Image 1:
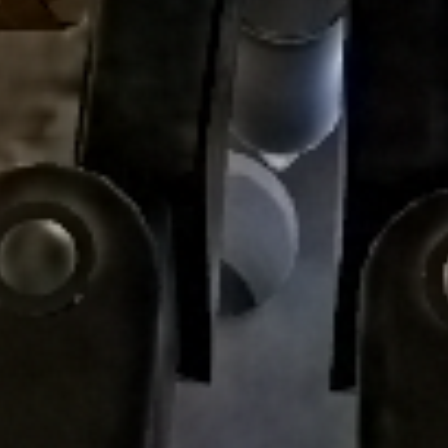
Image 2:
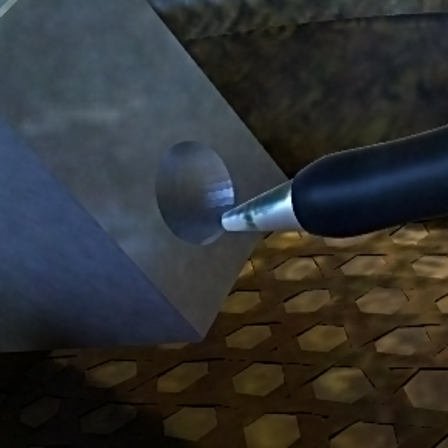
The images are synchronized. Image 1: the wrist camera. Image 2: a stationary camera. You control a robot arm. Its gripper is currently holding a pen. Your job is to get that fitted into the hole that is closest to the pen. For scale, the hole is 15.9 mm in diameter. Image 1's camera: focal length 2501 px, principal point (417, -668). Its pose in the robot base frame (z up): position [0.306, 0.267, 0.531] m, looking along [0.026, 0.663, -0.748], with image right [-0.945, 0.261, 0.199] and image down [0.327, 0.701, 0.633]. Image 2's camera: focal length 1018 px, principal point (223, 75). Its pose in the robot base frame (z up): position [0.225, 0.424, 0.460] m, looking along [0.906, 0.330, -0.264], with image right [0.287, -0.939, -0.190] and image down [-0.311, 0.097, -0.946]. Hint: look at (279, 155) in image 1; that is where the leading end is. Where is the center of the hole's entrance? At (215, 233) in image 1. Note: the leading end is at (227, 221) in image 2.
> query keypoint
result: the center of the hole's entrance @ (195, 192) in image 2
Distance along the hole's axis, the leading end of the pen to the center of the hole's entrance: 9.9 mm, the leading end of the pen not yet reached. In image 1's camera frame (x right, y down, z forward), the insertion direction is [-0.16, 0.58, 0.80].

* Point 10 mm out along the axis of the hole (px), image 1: (225, 200)
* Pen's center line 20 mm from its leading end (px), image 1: (282, 86)
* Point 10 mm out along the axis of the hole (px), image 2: (242, 182)
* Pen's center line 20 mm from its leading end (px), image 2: (343, 194)
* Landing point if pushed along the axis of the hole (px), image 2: (181, 229)
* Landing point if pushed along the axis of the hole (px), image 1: (267, 188)
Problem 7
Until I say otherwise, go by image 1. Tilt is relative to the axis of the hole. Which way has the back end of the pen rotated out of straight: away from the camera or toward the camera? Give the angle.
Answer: Toward the camera, 3°
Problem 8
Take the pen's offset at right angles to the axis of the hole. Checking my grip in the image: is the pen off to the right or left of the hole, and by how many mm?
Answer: Right, 3.3 mm
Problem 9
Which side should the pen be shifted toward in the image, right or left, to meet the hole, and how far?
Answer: Left, 3.3 mm
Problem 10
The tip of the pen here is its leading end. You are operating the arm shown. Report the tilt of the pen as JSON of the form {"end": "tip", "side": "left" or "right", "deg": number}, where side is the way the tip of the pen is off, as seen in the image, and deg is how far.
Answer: {"end": "tip", "side": "right", "deg": 5}
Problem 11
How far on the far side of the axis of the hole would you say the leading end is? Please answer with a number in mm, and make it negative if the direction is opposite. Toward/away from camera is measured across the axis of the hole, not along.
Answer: 5.6
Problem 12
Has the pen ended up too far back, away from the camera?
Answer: Yes
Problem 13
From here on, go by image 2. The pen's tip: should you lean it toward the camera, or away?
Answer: away
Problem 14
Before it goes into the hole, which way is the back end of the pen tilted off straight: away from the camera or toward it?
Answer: The back end is tilted 6° away from the camera.
